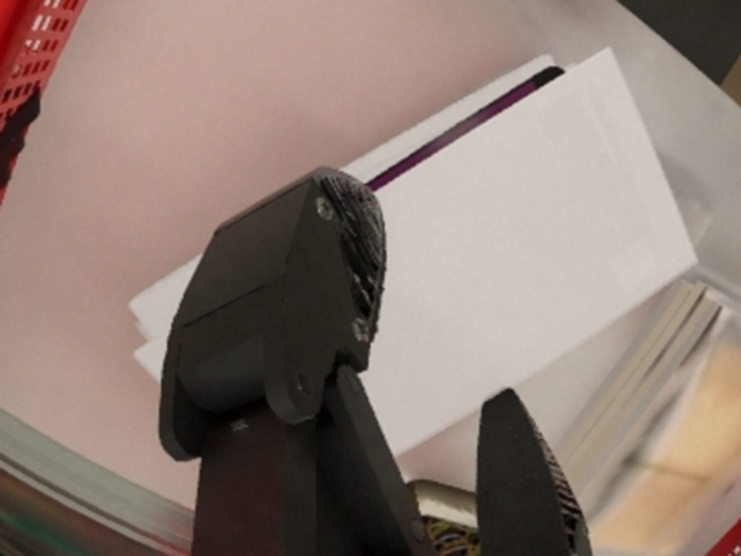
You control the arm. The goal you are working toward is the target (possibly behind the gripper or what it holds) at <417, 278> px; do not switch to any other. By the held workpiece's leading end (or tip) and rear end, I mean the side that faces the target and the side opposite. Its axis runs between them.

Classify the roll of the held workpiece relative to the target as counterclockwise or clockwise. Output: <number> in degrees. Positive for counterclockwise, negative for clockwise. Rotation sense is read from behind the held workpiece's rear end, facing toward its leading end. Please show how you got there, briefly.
Across its leading end, its midline runs from (222, 437) to (658, 164)
Matched to the target, that would run from (223, 438) to (658, 163)
So it's rolled about 0°
Answer: 0
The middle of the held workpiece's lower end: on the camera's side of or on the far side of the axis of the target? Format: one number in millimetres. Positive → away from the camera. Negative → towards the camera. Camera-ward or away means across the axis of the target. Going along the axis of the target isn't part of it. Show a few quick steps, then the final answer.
Leading end at (432, 311), target at (417, 278)
Gap along the axis ≈ 18.0 mm
Pushed straight on, it lands at (423, 290)
Its miss has a component of 13.0 px away from the camera
Scale that way ≈ 2.68 px/mm
Offset = 13.0 / 2.68 = 4.9 mm
Answer: 4.9
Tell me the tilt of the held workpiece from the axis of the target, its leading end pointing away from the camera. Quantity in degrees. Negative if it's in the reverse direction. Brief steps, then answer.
Leading end at (432, 311)
10 mm back along its center line: (439, 328)
If it were straight, that would be at (437, 325)
The difference has a component of 3.5 px away from the camera
At about 2.92 px/mm, that's 3.5 / 2.92 = 1.2 mm
Its rear end leans asin(1.2 / 10) = 7° that way, so its leading end points towards the camera
Answer: -7
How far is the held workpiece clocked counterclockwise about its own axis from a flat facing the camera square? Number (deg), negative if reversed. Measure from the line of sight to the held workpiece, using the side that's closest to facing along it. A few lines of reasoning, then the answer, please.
Across its leading end, its midline runs from (222, 437) to (658, 164)
Square to the camera, that would run from (188, 399) to (671, 212)
So it's rolled about 13° counterclockwise
Answer: 13
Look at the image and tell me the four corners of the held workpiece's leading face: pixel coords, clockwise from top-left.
(133, 351), (608, 46), (695, 259), (301, 503)
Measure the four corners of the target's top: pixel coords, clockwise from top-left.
(168, 317), (560, 58), (650, 233), (299, 461)
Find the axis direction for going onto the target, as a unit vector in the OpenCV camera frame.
[-0.25, -0.22, 0.94]
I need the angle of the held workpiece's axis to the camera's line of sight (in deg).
33°
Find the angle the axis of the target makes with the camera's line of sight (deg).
23°
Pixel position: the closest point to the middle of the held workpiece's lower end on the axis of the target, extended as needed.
(425, 299)
